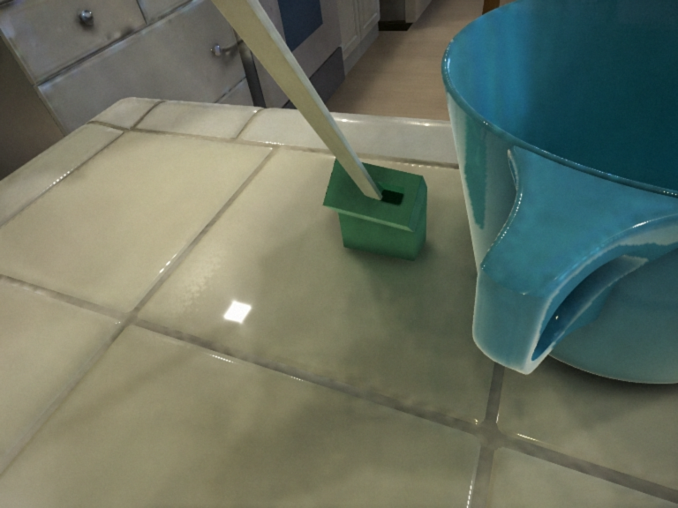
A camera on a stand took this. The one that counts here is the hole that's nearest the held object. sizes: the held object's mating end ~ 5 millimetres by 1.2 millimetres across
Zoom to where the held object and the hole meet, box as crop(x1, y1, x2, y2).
crop(330, 130, 430, 230)
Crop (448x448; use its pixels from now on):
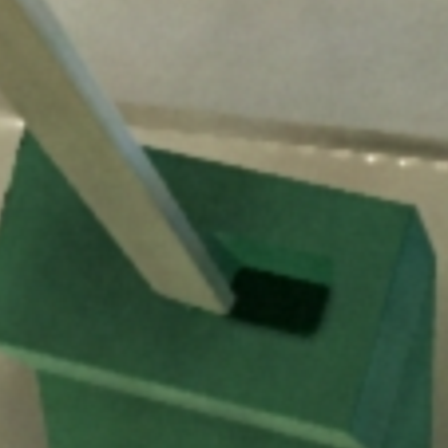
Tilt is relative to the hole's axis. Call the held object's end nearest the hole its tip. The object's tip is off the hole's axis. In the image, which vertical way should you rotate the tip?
Up
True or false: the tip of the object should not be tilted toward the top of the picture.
False
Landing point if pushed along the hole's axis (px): (216,312)
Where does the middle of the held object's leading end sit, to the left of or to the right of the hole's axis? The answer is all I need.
Left
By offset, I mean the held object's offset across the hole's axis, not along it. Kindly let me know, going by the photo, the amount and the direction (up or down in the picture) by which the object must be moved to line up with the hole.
Up, 1.7 mm
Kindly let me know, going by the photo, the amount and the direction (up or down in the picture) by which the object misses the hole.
Down, 1.7 mm
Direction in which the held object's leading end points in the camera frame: [0.26, 0.12, 0.96]
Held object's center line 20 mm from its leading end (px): (118,190)
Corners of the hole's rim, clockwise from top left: (200,226), (339,259), (316,340), (178,306)
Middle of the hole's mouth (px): (257,282)
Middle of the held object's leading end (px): (196,295)
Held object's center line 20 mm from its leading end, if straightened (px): (114,226)
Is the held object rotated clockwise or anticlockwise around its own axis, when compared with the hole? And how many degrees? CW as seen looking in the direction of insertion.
Clockwise, 4°
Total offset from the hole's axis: 3.1 mm
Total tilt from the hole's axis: 5°
